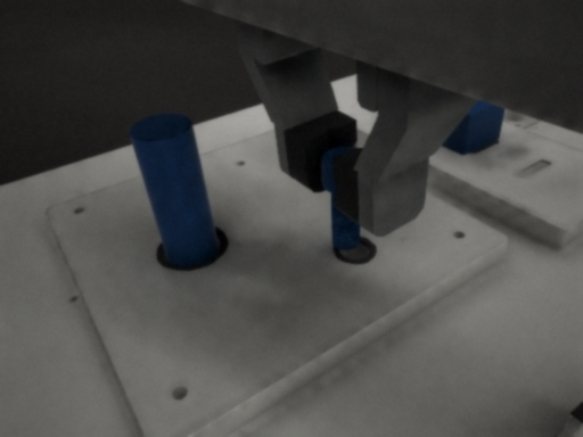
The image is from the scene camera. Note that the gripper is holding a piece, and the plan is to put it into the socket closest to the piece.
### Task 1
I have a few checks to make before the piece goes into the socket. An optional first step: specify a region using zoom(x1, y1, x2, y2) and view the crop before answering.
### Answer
zoom(290, 180, 410, 300)
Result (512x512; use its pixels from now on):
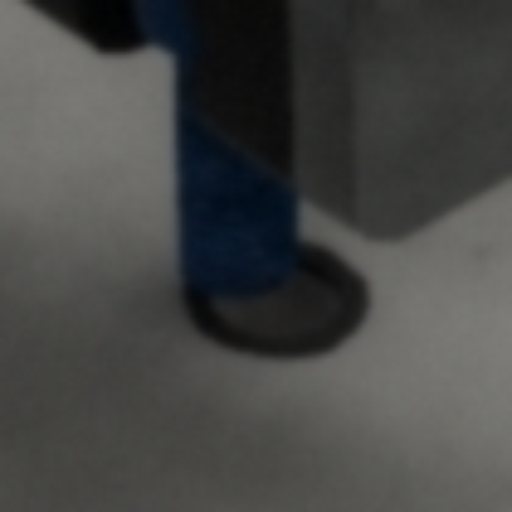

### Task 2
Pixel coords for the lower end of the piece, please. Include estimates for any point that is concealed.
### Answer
[237, 263]

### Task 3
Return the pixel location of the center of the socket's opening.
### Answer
[275, 296]

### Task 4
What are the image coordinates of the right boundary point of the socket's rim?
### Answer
[340, 297]

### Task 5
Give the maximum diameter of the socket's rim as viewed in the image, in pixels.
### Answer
129 px

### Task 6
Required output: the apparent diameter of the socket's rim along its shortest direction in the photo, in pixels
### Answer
81 px

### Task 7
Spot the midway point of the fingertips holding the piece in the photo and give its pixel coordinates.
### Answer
[244, 77]

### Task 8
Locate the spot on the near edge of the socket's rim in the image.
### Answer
[275, 338]

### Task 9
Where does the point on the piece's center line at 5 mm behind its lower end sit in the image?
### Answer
[237, 206]

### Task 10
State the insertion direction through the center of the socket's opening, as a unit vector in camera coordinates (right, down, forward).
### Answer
[0.07, 0.81, 0.58]

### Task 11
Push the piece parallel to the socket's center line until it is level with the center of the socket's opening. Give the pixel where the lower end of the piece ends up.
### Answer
[237, 274]

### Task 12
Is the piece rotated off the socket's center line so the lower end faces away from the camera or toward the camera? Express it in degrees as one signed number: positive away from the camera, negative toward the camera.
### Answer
0

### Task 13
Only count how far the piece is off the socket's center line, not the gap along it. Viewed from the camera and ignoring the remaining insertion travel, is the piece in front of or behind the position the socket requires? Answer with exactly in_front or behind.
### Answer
behind

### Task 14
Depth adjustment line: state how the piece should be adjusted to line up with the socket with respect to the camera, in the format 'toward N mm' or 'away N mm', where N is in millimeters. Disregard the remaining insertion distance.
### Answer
toward 2.4 mm

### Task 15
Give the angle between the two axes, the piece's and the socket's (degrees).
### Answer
0°
